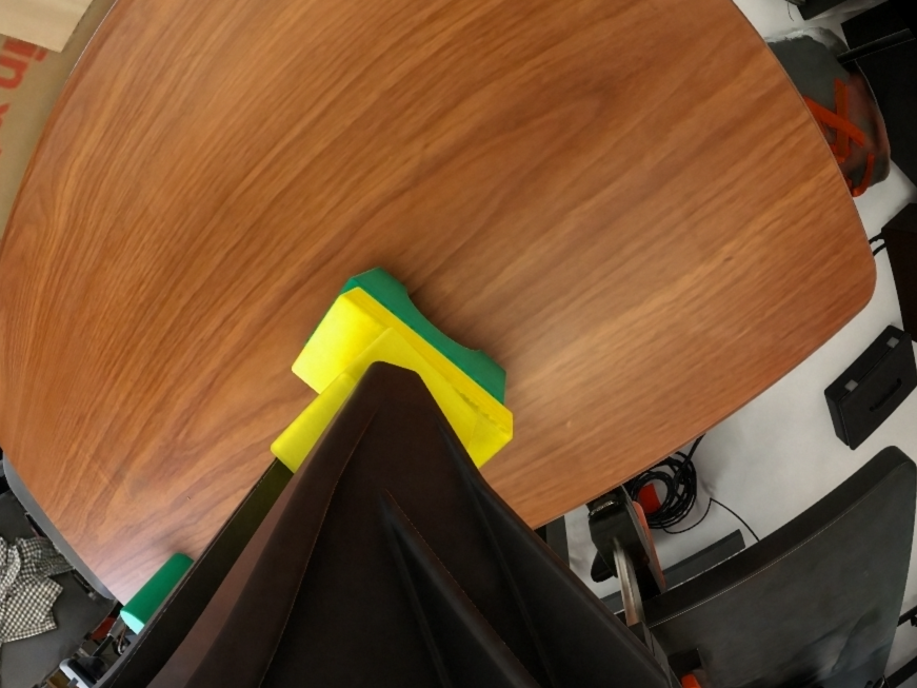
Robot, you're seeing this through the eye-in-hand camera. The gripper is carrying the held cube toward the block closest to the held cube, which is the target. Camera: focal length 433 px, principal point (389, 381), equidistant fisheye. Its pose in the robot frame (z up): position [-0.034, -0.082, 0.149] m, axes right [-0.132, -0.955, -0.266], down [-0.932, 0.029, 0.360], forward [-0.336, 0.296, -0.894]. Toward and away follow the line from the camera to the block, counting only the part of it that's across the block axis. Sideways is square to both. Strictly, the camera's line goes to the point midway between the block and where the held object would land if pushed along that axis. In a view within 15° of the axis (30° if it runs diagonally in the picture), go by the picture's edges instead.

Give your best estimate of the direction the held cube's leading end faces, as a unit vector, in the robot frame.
[0.07, -0.06, -1.00]
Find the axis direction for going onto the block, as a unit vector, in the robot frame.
[0.00, 0.00, -1.00]
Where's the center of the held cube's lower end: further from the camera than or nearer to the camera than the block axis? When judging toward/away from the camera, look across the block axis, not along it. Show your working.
Leading end at (397, 403), block at (397, 403)
Gap along the axis ≈ 8.4 mm
Pushed straight on, it lands at (405, 390)
Its miss has a component of 15.4 px nearer to the camera
Scale that way ≈ 3.28 px/mm
Offset = 15.4 / 3.28 = 4.7 mm
Final answer: nearer
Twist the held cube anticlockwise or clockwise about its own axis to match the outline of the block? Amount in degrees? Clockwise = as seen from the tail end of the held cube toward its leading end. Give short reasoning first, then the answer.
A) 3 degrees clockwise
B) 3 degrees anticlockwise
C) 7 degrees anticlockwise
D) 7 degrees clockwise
Across its leading end, its midline runs from (355, 360) to (438, 444)
Matched to the block, that would run from (351, 365) to (443, 440)
So it's rolled about 7° clockwise
Final answer: C
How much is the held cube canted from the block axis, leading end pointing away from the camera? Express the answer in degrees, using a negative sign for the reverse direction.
-5
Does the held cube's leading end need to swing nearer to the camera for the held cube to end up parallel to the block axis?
no
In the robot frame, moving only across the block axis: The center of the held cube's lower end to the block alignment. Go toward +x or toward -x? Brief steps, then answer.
Move to the right ≈ -0.2 mm, along [-0.59, -0.81, 0.00]
Move further from the camera ≈ 4.7 mm, along [-0.81, 0.59, 0.00]
x: -0.2 × -0.59 + 4.7 × -0.81 = -3.7 mm
Final answer: -x
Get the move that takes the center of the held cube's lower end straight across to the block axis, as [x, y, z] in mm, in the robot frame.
[-3.7, 2.9, 0.0]
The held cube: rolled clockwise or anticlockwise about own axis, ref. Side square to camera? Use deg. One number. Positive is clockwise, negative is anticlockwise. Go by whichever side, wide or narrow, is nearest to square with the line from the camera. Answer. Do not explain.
15
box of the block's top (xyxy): [287, 292, 515, 498]
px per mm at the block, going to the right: 3.7
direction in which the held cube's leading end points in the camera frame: [0.32, -0.42, 0.85]
